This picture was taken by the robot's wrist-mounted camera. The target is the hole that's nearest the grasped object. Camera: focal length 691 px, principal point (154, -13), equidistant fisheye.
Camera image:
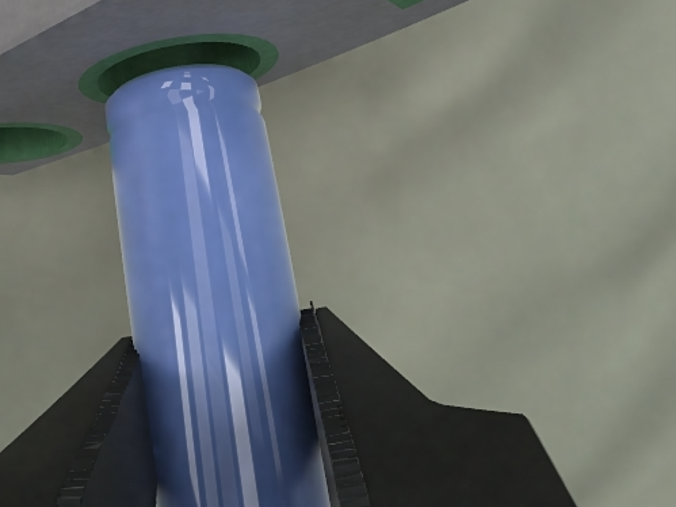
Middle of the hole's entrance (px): (179, 74)
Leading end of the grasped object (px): (180, 91)
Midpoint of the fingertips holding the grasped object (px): (222, 338)
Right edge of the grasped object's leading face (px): (255, 79)
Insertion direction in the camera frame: [-0.14, -0.89, 0.44]
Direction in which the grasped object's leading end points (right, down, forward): [-0.13, -0.86, 0.49]
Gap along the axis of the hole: 2.9 mm
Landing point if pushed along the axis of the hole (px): (176, 68)

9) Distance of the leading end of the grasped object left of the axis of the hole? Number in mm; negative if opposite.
0.2

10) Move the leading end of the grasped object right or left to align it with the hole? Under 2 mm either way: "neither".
neither

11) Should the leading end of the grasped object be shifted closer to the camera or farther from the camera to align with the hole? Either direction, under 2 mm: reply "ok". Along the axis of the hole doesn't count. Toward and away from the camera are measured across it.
Farther

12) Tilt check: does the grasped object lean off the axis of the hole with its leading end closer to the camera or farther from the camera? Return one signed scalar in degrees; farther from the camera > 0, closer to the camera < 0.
3
